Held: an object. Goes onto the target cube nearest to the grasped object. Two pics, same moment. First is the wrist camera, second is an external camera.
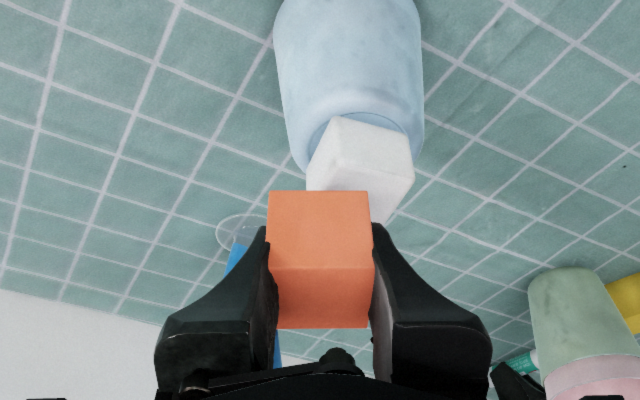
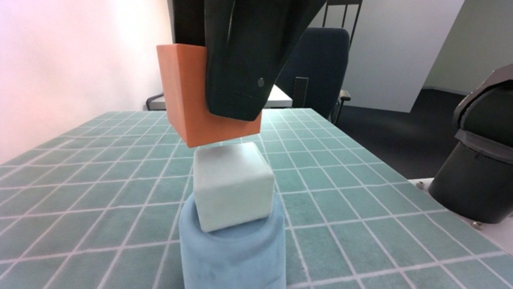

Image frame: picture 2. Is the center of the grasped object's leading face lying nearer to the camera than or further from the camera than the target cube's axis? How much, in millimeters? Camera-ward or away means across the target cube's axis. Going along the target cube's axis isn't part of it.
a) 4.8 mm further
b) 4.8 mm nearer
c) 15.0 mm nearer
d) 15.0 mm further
d
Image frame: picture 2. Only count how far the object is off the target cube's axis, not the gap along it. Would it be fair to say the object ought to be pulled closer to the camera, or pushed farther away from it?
pulled
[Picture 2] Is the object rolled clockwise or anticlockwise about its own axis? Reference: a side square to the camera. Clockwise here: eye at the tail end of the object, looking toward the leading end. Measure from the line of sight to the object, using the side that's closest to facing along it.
anticlockwise
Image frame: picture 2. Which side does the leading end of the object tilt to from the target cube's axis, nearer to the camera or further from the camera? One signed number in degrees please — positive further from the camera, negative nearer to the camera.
-2
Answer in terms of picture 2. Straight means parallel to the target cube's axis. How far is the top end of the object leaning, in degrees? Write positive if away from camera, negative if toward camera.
+2°
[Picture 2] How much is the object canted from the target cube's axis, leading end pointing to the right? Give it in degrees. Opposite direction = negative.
-4
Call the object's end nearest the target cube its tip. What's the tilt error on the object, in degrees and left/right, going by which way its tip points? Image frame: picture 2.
4° left
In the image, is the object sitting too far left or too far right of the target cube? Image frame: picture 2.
Left
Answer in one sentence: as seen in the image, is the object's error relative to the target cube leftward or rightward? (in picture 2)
Its error is leftward.
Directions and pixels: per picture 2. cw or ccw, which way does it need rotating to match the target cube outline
cw
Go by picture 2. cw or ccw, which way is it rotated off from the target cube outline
ccw
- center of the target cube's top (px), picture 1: [359, 200]
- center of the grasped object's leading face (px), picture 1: [317, 223]
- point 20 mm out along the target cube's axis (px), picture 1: [363, 241]
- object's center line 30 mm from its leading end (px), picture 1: [318, 288]
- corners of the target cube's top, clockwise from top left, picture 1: [336, 162], [417, 181], [380, 232], [306, 217]
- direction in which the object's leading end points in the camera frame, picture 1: [-0.01, -0.71, 0.71]
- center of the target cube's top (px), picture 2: [230, 159]
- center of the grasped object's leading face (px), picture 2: [213, 127]
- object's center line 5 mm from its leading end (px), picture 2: [212, 118]
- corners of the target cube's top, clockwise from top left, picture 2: [194, 147], [254, 140], [276, 175], [193, 190]
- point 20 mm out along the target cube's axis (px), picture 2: [228, 120]
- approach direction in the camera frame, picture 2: [-0.03, 0.87, 0.49]
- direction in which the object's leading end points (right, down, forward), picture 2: [-0.08, 0.89, 0.44]
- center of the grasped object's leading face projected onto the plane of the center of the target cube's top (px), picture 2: [215, 145]
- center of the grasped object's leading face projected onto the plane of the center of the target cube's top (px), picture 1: [317, 201]
